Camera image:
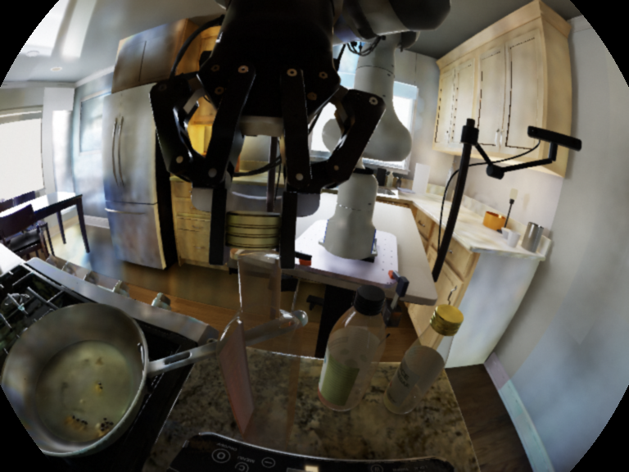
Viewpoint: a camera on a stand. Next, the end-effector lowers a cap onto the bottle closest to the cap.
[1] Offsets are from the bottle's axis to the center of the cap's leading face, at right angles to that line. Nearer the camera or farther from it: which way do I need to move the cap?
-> Farther from it.

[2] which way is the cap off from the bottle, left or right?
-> left

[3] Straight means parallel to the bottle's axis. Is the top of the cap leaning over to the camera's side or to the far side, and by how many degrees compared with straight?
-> To the far side, 14 degrees.

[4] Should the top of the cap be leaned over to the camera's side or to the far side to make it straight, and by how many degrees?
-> To the camera's side, 14 degrees.
